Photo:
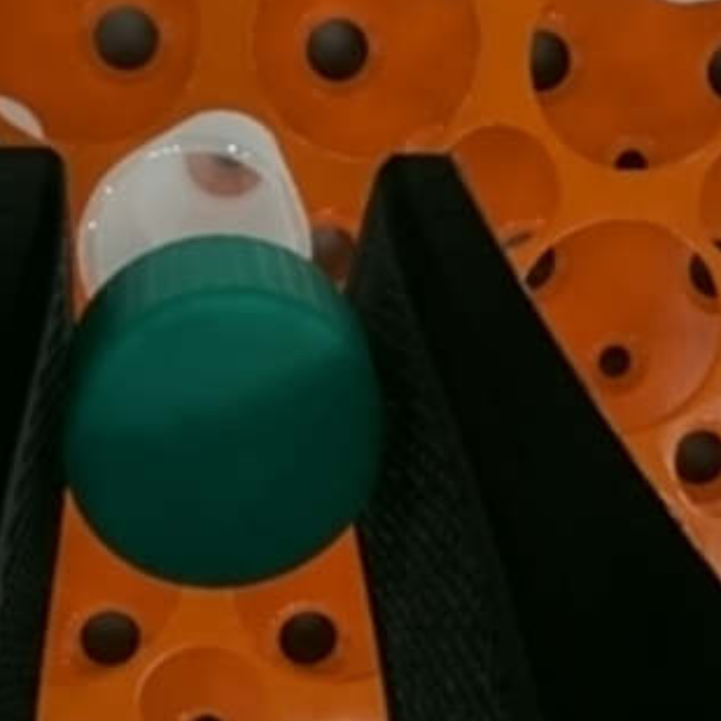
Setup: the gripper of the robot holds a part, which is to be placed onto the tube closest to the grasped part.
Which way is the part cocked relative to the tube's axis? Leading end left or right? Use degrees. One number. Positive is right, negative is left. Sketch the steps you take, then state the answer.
Leading end at (218, 379)
10 mm back along its center line: (227, 438)
If it were straight, that would be at (213, 426)
The difference has a component of 14.1 px right
At about 16.34 px/mm, that's 14.1 / 16.34 = 0.9 mm
Its back end leans asin(0.9 / 10) = 5° that way, so its leading end points left
=> -5
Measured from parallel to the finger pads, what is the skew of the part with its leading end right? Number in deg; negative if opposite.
0
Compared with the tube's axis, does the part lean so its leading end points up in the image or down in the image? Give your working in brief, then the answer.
Leading end at (218, 379)
10 mm back along its center line: (227, 438)
If it were straight, that would be at (213, 426)
The difference has a component of 12.9 px down in the image
At about 15.66 px/mm, that's 12.9 / 15.66 = 0.8 mm
Its back end leans asin(0.8 / 10) = 5° that way, so its leading end points up in the image
=> Up
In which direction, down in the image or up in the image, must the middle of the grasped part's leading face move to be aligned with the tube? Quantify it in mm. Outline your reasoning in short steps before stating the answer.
Leading end at (218, 379), tube at (195, 251)
Gap along the axis ≈ 1.6 mm
Pushed straight on, it lands at (219, 372)
Its miss has a component of 121.9 px down in the image
Scale that way ≈ 13.66 px/mm
Offset = 121.9 / 13.66 = 8.9 mm
=> Up, 8.9 mm
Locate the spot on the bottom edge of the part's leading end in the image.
(220, 517)
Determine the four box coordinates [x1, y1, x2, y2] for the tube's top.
[76, 137, 309, 364]
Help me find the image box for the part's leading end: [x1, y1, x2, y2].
[63, 232, 366, 517]
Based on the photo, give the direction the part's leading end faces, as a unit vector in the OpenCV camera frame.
[-0.18, -0.20, 0.96]
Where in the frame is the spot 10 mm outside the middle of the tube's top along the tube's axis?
(187, 278)
